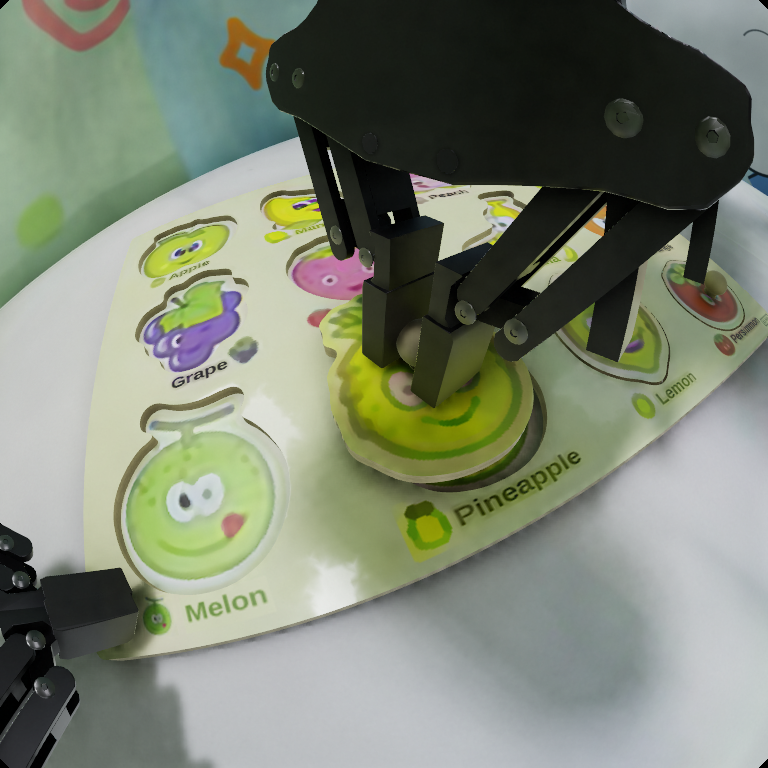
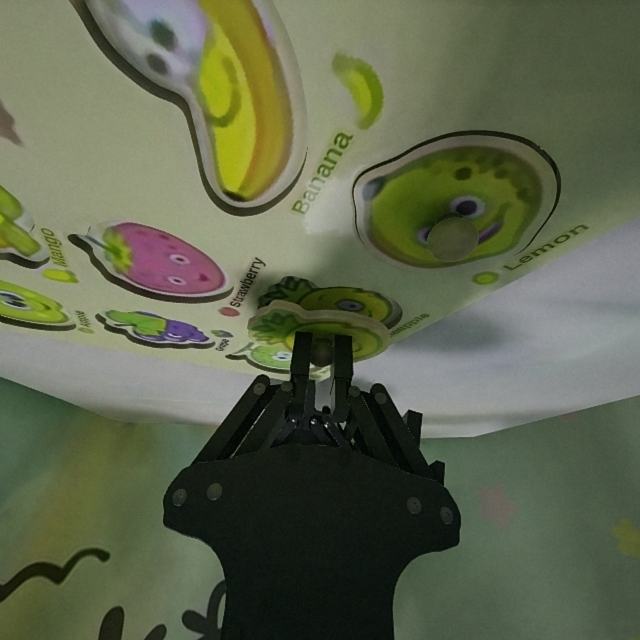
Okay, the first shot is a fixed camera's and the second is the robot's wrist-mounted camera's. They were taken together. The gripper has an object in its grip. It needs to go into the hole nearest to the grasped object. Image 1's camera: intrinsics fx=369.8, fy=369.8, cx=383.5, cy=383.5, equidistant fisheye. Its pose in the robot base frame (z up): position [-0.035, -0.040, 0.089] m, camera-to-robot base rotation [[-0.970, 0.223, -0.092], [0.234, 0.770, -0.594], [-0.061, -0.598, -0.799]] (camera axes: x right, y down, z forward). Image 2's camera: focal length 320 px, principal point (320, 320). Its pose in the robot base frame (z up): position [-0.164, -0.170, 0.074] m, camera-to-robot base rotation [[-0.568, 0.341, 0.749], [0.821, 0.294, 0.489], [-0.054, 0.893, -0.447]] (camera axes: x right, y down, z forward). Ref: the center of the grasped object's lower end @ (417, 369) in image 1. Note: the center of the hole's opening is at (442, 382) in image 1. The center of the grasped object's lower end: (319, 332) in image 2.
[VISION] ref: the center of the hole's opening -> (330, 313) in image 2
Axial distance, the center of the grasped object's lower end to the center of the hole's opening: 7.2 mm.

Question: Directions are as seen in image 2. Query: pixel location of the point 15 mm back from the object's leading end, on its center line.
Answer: (317, 364)
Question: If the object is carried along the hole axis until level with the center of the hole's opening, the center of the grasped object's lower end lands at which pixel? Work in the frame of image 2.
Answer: (320, 318)
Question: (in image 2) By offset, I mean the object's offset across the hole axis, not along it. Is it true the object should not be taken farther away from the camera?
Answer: Yes
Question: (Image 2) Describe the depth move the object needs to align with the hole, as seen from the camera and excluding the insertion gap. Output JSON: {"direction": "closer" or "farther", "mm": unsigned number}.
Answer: {"direction": "closer", "mm": 5}
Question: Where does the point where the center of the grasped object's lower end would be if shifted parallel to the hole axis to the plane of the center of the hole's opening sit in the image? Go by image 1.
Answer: (417, 385)
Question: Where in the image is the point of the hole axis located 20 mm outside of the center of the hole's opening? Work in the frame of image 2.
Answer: (328, 355)
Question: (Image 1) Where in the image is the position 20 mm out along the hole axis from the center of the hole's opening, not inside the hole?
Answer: (447, 331)
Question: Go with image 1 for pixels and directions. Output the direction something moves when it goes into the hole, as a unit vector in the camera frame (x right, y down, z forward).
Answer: [0.06, 0.60, 0.80]
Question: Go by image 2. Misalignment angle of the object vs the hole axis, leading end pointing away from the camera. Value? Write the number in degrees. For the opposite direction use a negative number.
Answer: 1
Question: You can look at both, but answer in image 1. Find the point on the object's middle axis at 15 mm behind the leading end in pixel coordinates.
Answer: (418, 327)
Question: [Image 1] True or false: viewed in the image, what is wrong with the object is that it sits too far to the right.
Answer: False
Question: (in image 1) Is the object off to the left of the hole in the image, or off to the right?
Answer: It's off to the left.
